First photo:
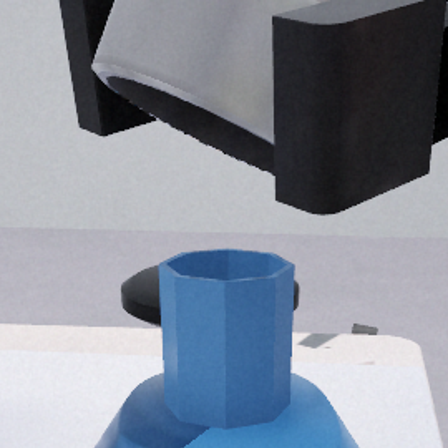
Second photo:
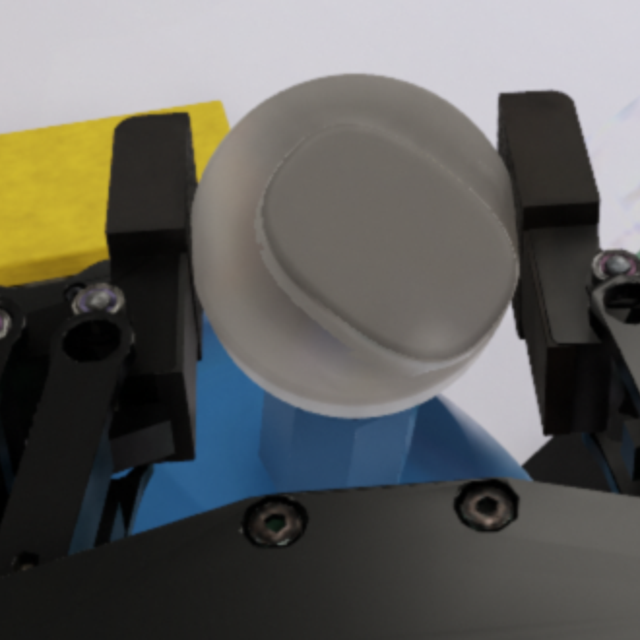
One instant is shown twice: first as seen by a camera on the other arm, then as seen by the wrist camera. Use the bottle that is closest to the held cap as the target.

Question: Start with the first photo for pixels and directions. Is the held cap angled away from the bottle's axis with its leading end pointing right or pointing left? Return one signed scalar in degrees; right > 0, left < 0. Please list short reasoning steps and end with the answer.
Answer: Leading end at (218, 135)
10 mm back along its center line: (251, 53)
If it were straight, that would be at (217, 43)
The difference has a component of 33.9 px right
At about 8.37 px/mm, that's 33.9 / 8.37 = 4.1 mm
Its back end leans asin(4.1 / 10) = 24° that way, so its leading end points left
Final answer: -24
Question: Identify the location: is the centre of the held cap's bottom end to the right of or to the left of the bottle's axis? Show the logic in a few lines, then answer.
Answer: Leading end at (218, 135), bottle at (226, 264)
Gap along the axis ≈ 16.1 mm
Pushed straight on, it lands at (220, 267)
Its miss has a component of 6.1 px left
Scale that way ≈ 7.45 px/mm
Offset = 6.1 / 7.45 = 0.8 mm
Final answer: Left
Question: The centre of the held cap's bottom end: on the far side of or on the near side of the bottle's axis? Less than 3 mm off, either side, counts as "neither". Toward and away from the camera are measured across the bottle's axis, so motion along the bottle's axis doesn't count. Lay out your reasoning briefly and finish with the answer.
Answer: The first photo: leading end at (218, 135), bottle at (226, 264)
The second photo: leading end at (355, 257), bottle at (348, 356)
Let g be the gap along the axis, d the offset away from the first photo's camera, and s the offset to the right in the first photo
s ≈ -0.8 mm
In the first photo it looks 15.2 mm out along the axis: 0.97 g + 0.24 d = 15.2
In the second photo it looks -0.9 mm across the axis (right is positive): 0.86 d - 0.51 s = -0.9
Solving: g = 16.0 mm, d = -1.5 mm
Final answer: neither
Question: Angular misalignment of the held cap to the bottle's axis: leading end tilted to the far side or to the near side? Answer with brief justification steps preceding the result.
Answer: If it were straight, the held cap would be seen about 83° from end-on
It's seen about 97° from end-on
Its back end leans 97 - 83 = 14° to the far side, so its leading end points to the near side
Final answer: Near side
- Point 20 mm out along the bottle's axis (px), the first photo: (225, 99)
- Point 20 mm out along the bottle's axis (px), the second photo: (365, 246)
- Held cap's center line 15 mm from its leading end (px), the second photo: (356, 228)
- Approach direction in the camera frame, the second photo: [-0.10, 0.74, 0.67]
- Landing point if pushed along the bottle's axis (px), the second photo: (342, 344)
